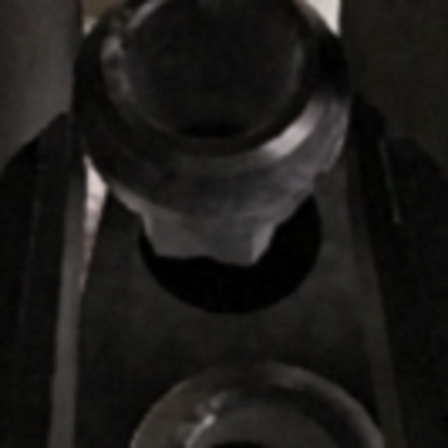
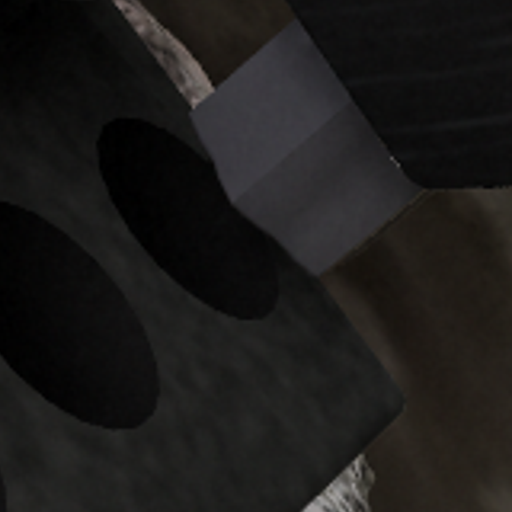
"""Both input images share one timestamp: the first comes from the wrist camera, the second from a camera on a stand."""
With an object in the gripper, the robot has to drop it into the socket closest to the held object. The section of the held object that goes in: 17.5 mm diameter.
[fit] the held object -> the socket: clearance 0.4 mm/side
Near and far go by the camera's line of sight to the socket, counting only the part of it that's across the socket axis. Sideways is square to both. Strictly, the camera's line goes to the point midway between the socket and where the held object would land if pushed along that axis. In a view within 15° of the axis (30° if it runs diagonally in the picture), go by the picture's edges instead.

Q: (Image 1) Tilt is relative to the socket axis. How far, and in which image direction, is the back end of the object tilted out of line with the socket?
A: 4° to the left
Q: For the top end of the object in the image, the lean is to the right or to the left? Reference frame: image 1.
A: left
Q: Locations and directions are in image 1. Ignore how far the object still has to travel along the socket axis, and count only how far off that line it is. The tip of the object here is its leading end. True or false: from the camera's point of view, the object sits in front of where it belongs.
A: False
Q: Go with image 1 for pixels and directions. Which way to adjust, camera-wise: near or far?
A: Near.
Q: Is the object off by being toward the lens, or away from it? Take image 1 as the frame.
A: Away from the lens, 1.7 mm.
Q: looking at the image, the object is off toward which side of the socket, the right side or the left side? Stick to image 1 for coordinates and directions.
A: the left side
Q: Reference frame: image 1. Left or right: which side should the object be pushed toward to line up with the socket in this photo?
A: right
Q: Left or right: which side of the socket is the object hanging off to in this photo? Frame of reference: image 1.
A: left
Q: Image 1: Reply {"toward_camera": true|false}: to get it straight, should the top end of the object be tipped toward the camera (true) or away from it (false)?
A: {"toward_camera": false}
